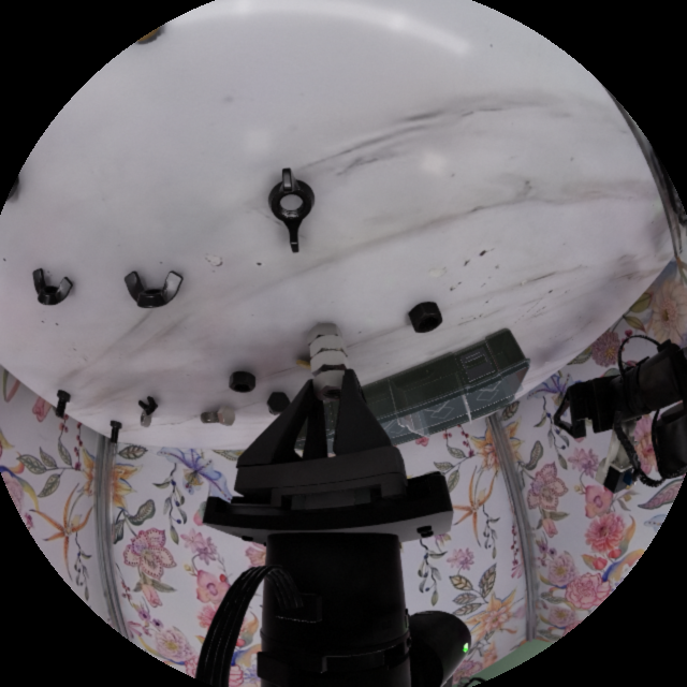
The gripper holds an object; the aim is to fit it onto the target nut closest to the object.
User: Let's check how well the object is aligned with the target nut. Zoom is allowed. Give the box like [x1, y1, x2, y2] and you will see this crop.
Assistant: [290, 330, 400, 440]
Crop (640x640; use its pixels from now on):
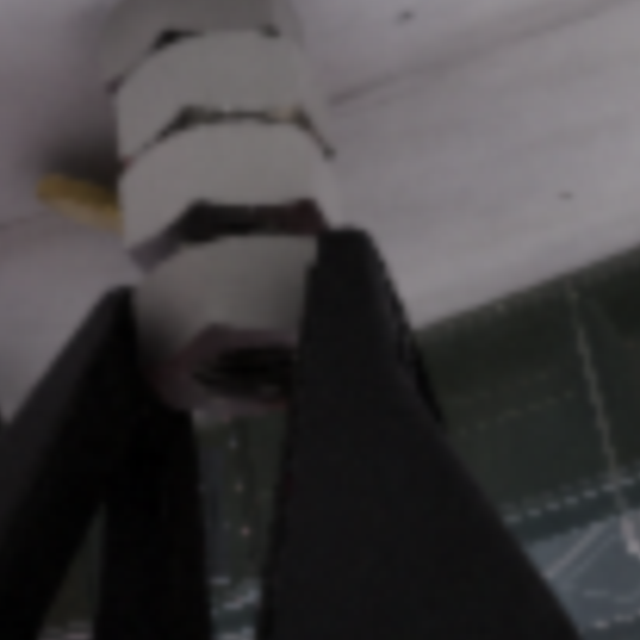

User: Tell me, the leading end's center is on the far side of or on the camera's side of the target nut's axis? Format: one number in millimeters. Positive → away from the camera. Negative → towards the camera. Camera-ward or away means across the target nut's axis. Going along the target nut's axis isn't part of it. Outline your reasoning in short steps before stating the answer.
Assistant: Leading end at (243, 281), target nut at (240, 257)
Gap along the axis ≈ 4.5 mm
Pushed straight on, it lands at (238, 246)
Its miss has a component of 11.1 px towards the camera
Scale that way ≈ 3.83 px/mm
Offset = 11.1 / 3.83 = 2.9 mm
Answer: -2.9

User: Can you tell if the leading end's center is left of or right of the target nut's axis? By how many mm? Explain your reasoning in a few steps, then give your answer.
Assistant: Leading end at (243, 281), target nut at (240, 257)
Gap along the axis ≈ 4.5 mm
Pushed straight on, it lands at (238, 246)
Its miss has a component of 1.0 px left
Scale that way ≈ 8.57 px/mm
Offset = 1.0 / 8.57 = 0.1 mm
Answer: left, 0.1 mm
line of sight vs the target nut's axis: 64°
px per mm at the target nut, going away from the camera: 3.8
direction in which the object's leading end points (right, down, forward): [-0.14, -0.82, 0.56]
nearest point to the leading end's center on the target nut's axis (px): (245, 291)
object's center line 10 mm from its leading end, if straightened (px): (254, 361)
